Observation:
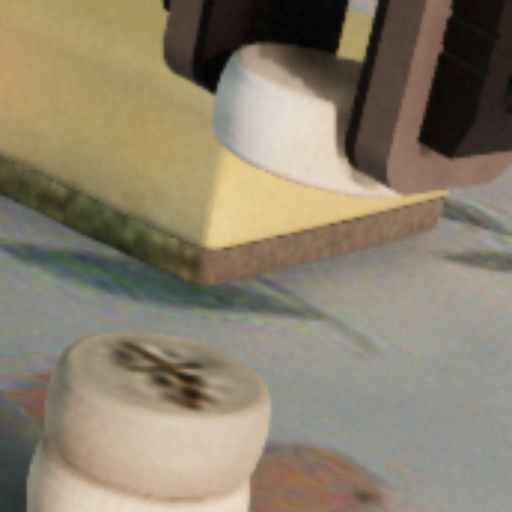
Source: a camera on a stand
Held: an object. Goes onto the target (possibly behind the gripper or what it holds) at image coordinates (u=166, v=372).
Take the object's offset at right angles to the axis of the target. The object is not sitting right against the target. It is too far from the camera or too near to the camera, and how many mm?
Too far from the camera, by 11.5 mm.
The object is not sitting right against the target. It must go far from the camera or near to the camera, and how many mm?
Near to the camera, by 11.5 mm.
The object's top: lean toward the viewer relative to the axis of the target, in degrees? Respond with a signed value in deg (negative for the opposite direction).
-3
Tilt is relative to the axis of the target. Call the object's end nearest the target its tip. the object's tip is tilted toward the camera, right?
yes
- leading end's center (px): [312, 160]
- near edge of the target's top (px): [155, 415]
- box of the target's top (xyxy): [60, 327, 271, 420]
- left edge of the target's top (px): [60, 349]
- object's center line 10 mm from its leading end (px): [336, 78]
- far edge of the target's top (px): [177, 332]
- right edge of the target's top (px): [272, 395]
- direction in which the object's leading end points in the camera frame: [-0.30, 0.92, 0.26]
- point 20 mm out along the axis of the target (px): [202, 209]
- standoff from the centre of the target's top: 24.3 mm
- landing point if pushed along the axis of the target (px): [267, 353]
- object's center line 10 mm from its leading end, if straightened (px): [331, 78]
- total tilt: 4°
